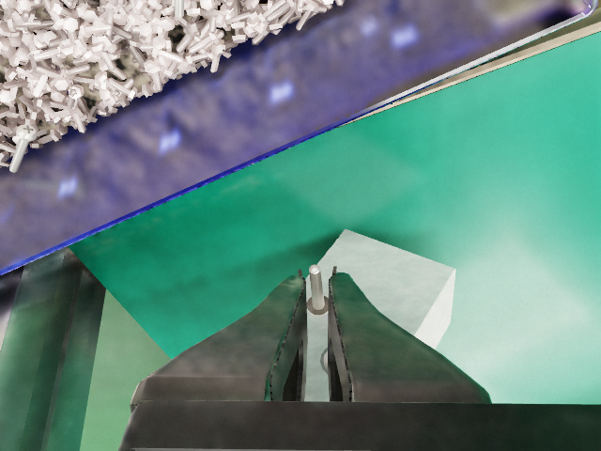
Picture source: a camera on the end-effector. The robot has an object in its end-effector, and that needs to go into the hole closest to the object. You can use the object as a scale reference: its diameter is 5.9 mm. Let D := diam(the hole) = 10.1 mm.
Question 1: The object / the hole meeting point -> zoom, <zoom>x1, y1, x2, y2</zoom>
<zoom>200, 190, 420, 410</zoom>
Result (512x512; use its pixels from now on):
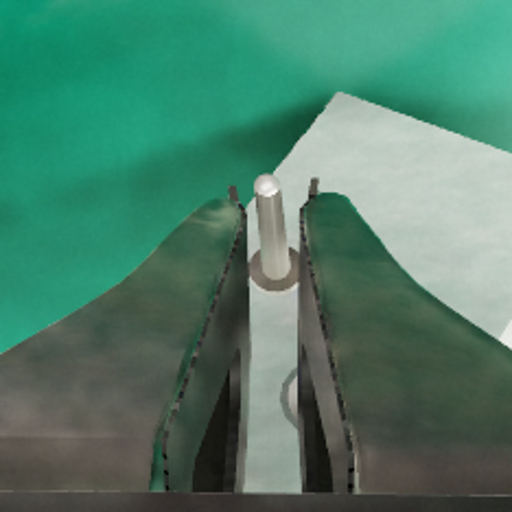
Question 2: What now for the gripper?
Tilt the object's back end 10 degrees farther from the camera, pivoting on its leading end. Shift the object 4.9 mm right. Then slide it straight in.
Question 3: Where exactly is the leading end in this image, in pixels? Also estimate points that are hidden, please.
(277, 277)
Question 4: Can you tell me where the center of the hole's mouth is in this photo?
(331, 396)
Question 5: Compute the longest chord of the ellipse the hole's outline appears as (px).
86
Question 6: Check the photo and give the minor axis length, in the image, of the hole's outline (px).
71
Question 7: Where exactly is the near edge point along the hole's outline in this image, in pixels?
(334, 433)
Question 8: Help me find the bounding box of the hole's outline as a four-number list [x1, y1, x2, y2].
[288, 361, 374, 432]
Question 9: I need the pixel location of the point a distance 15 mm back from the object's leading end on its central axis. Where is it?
(269, 204)
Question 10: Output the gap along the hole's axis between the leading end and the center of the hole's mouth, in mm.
22.5
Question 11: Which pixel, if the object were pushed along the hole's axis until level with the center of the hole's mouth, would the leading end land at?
(289, 400)
